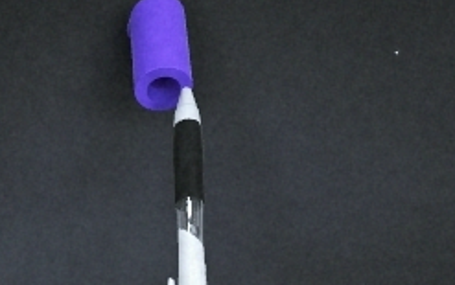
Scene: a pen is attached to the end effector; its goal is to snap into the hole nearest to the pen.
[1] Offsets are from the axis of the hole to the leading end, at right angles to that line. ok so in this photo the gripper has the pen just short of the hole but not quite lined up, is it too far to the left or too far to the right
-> too far to the right

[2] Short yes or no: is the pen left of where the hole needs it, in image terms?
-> No

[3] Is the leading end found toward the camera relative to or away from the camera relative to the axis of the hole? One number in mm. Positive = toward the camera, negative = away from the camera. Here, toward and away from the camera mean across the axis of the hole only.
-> 1.5

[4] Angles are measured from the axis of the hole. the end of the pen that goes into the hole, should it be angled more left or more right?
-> left

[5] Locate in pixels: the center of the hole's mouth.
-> (163,90)

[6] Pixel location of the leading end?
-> (186,90)

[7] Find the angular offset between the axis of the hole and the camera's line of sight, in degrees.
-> 46°

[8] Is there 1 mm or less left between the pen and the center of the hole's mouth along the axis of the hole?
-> no

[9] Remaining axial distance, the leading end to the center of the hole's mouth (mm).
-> 3.5 mm

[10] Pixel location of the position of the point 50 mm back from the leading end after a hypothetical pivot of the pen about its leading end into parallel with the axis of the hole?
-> (197,196)

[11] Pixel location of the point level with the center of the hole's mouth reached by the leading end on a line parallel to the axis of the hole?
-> (185,83)
